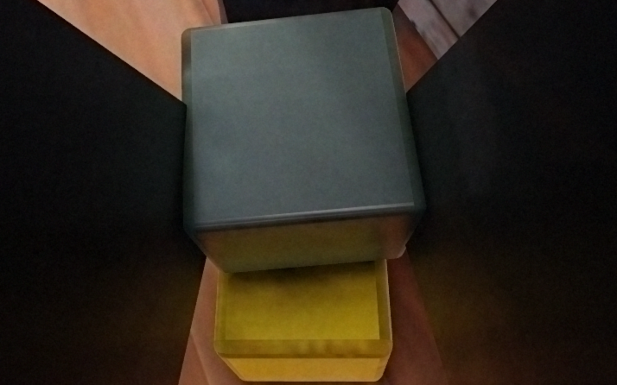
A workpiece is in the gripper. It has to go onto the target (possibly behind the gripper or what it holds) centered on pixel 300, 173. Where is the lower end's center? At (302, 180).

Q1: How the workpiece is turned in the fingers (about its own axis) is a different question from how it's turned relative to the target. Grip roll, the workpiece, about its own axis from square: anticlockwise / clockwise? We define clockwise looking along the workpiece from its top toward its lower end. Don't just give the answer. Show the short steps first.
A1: Across its lower end, its midline runs from (215, 188) to (390, 171)
Square in the fingers, that would run from (215, 185) to (390, 175)
So it's rolled about 2° anticlockwise
So: anticlockwise
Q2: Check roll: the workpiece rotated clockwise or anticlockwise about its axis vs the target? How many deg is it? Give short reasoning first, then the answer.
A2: Across its lower end, its midline runs from (215, 188) to (390, 171)
Matched to the target, that would run from (215, 182) to (390, 178)
So it's rolled about 5° anticlockwise
So: 5 degrees anticlockwise
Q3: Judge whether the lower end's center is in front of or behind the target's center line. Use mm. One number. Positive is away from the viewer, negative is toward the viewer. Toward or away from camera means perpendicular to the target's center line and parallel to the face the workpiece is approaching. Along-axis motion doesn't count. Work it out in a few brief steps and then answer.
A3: Lower end at (302, 180), target at (300, 173)
Gap along the axis ≈ 2.0 mm
Pushed straight on, it lands at (302, 184)
Its miss has a component of 11.9 px toward the viewer
Scale that way ≈ 5.25 px/mm
Offset = 11.9 / 5.25 = 2.3 mm
So: -2.3
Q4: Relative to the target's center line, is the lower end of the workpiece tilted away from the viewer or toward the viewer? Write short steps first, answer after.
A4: If it were straight, the workpiece would be seen about 24° from end-on
It's seen about 18° from end-on
Its top leans 24 - 18 = 6° toward the viewer, so its lower end points away from the viewer
So: away
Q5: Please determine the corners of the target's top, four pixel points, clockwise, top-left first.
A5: (230, 39), (369, 33), (393, 353), (211, 353)
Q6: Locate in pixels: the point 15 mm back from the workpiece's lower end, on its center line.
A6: (297, 149)
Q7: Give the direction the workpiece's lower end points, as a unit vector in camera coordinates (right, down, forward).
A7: [0.09, 0.42, 0.91]
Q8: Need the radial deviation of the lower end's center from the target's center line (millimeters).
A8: 2.3
